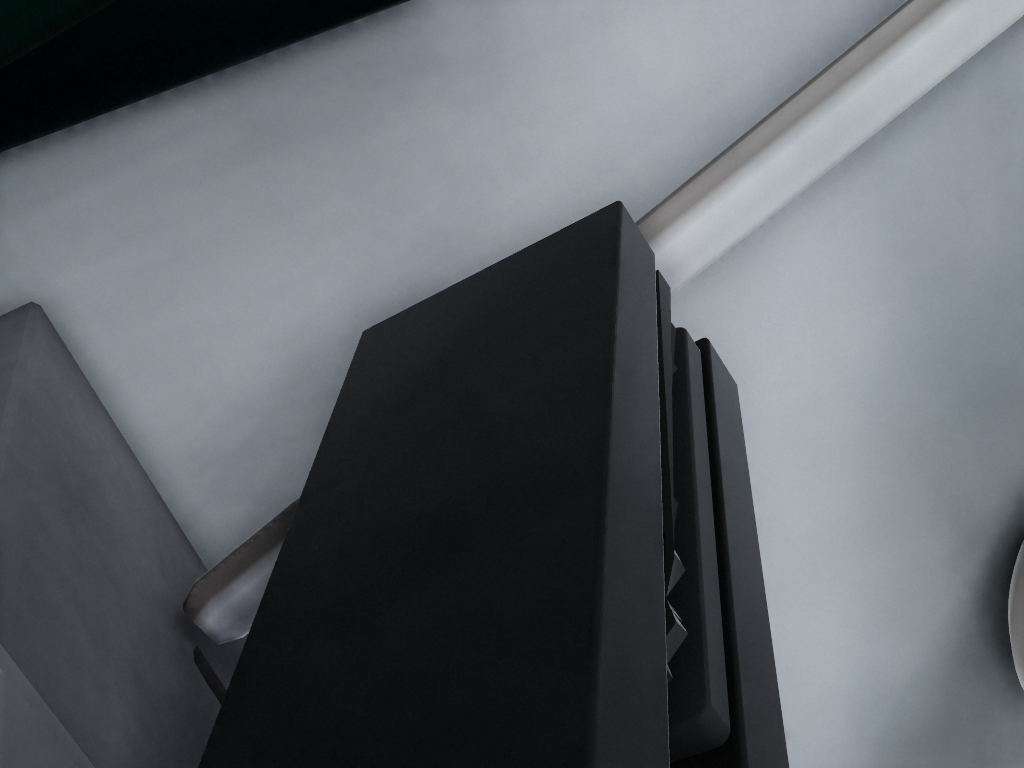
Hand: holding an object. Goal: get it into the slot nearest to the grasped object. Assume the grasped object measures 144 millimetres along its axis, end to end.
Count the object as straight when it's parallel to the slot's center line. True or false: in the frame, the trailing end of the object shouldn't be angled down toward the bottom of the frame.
False

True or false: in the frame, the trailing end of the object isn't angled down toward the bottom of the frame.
True

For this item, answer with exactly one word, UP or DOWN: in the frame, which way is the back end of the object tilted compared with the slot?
UP

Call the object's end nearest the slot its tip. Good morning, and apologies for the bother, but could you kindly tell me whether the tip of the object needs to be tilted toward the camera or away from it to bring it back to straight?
Toward

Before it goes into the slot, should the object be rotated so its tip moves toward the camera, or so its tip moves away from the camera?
It should be rotated so its tip moves toward the camera.

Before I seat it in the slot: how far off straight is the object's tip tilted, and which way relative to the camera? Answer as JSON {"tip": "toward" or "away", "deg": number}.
{"tip": "away", "deg": 2.1}

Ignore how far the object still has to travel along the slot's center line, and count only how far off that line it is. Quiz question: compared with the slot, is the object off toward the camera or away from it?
Toward it

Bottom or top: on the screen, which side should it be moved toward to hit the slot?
bottom
